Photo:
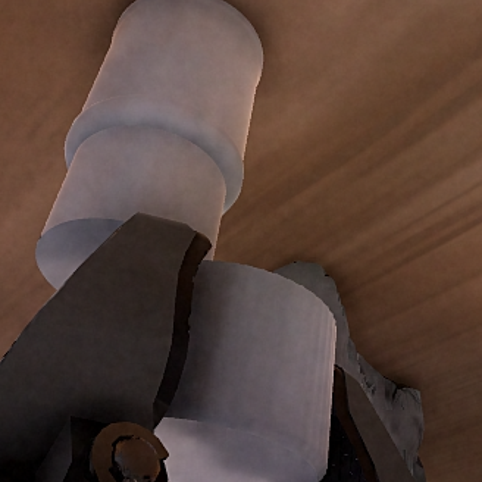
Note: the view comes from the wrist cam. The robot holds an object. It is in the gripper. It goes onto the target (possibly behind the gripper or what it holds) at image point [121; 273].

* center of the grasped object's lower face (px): (231, 316)
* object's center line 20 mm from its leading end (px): (210, 433)
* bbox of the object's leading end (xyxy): [130, 260, 336, 362]
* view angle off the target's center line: 58.5°
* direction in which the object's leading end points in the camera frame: [0.17, -0.72, 0.67]
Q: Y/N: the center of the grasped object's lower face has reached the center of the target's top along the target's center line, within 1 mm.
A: no
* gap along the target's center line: 4.6 mm
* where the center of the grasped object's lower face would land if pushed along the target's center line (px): (235, 293)
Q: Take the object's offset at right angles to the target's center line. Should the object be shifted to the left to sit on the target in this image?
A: Yes
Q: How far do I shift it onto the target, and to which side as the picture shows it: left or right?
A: 21.0 mm to the left
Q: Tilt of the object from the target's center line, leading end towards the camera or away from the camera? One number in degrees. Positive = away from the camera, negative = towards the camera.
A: -4.3
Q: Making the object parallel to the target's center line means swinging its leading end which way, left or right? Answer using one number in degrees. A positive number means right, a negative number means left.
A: -0.6
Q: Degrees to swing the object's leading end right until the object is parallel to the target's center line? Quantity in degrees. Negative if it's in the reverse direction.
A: -0.6
